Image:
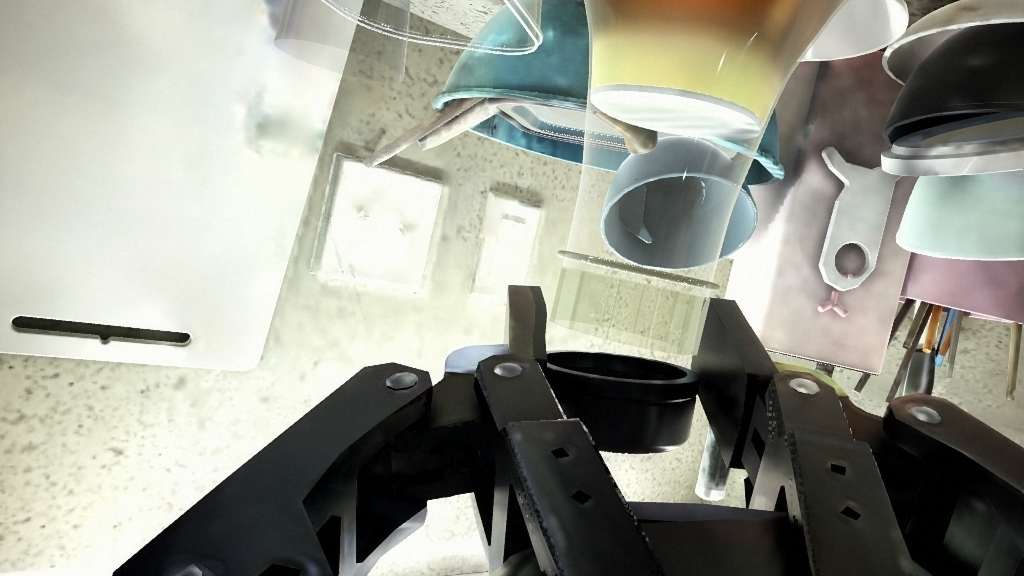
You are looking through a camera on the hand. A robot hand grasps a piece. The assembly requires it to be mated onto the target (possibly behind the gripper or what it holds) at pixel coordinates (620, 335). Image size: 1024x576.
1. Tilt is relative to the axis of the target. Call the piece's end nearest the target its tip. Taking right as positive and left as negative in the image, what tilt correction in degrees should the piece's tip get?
6.9°
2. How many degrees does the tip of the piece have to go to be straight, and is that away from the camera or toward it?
1.6°, away from the camera
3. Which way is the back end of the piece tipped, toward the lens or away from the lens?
Away from the lens
